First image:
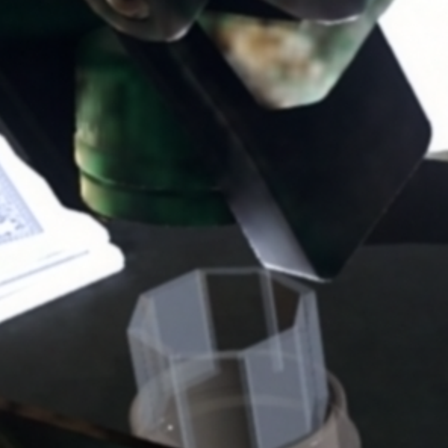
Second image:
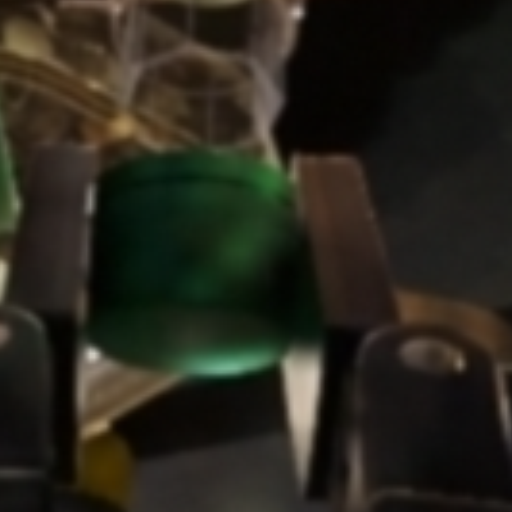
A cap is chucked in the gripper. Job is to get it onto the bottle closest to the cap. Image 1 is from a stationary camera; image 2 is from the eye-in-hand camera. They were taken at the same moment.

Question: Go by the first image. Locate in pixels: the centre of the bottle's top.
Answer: (221, 311)
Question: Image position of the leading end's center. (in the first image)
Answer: (200, 191)
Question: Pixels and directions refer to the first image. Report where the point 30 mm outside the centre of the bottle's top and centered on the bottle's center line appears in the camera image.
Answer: (182, 68)
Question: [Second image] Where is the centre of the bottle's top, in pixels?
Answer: (197, 104)
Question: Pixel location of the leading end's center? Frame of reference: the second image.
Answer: (194, 201)
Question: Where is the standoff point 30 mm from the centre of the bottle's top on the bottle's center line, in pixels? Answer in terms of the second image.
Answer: (184, 306)
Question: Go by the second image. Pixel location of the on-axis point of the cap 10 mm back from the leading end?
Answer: (191, 280)
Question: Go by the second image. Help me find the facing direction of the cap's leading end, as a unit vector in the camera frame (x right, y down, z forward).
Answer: [0.06, -0.92, 0.38]
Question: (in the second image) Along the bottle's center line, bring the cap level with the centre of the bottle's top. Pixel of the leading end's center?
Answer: (199, 104)
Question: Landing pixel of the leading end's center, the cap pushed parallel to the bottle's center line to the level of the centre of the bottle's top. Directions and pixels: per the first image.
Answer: (219, 310)
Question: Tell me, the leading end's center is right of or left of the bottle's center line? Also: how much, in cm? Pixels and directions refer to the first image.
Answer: 0.02 cm left
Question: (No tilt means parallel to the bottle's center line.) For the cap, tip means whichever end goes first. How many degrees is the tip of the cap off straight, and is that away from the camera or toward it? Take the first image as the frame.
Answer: 9°, toward the camera
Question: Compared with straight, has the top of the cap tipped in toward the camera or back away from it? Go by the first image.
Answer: It has tipped 9 degrees back away from the camera.
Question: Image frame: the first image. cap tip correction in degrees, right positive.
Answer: 7
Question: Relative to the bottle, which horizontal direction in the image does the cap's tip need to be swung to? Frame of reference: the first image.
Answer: Right
